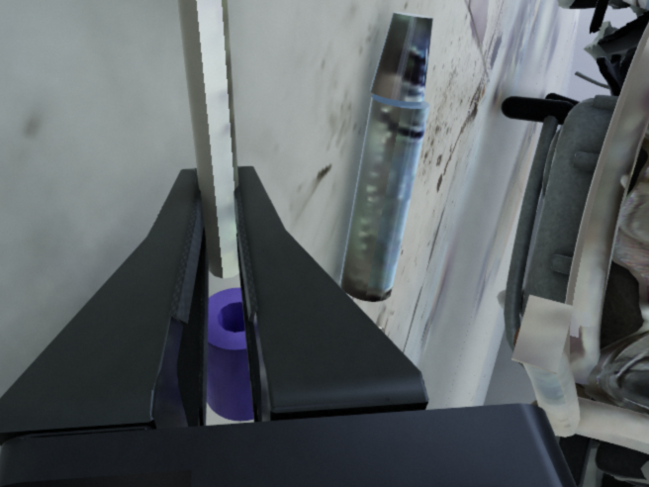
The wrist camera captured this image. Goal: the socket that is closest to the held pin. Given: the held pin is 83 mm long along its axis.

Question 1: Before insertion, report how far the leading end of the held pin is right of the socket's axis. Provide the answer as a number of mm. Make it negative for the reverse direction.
-2

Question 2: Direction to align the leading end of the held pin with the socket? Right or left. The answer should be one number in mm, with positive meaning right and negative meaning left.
+2

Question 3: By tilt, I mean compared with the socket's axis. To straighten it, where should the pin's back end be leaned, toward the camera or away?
It should be leaned away from the camera.

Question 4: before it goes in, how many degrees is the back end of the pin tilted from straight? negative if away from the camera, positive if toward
+8°

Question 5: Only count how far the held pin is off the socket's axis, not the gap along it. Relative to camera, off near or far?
Far

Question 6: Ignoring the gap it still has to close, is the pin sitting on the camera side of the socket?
No

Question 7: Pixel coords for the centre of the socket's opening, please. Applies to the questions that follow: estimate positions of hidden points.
[237, 316]

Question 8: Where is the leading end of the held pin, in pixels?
[225, 264]

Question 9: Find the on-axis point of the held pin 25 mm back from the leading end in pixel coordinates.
[219, 192]

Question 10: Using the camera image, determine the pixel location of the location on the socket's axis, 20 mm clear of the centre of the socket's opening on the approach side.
[233, 259]

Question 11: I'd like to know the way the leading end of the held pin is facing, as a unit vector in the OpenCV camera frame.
[0.03, 0.78, 0.63]

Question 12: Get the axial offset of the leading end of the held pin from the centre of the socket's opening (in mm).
16

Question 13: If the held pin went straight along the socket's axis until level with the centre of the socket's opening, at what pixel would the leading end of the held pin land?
[229, 310]
